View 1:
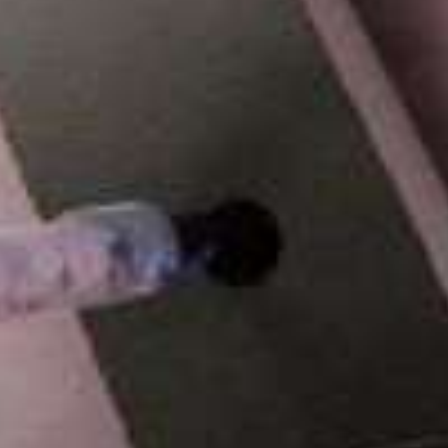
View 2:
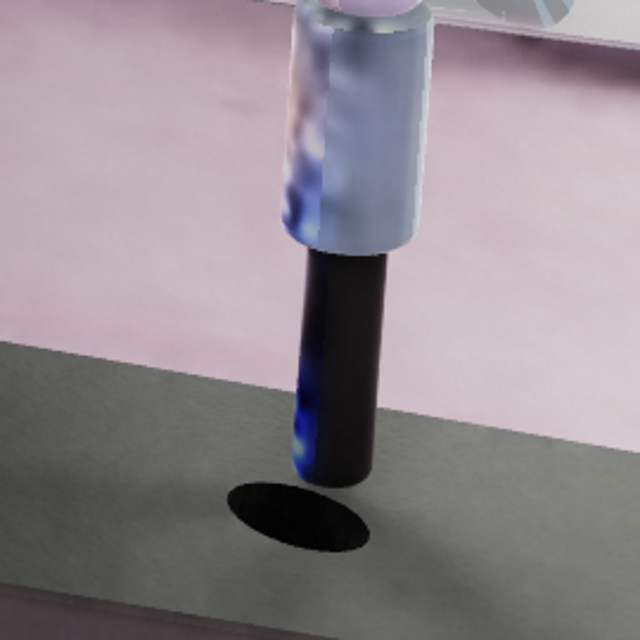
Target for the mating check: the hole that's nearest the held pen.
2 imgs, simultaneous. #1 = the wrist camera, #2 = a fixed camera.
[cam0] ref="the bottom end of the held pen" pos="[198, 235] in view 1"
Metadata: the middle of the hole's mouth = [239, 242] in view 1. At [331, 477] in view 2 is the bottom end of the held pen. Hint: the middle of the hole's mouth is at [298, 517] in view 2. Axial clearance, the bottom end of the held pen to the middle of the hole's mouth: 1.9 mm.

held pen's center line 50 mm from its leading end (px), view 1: [26, 270]
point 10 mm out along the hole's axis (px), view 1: [208, 231]
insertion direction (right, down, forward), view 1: [0.42, 0.33, 0.85]
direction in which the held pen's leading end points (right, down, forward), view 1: [0.39, 0.14, 0.91]
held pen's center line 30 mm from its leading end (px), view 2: [358, 95]
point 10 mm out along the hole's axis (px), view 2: [334, 396]
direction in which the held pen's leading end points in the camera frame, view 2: [-0.07, 0.93, 0.37]
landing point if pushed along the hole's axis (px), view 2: [324, 500]
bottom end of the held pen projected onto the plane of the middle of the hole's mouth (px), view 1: [204, 237]
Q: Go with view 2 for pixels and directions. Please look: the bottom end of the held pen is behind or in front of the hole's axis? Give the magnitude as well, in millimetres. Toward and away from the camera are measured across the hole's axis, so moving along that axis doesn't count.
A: behind, 4 mm
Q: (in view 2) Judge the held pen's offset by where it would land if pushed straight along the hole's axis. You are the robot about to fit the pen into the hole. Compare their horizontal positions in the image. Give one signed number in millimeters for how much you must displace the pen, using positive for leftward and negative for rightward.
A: +1 mm
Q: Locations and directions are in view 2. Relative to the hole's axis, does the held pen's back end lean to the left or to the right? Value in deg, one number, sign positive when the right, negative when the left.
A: -12
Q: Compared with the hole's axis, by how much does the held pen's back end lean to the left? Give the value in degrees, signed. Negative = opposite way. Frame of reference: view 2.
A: 12
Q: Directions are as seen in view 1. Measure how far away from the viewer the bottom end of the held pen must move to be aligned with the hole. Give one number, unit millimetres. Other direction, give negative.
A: -5
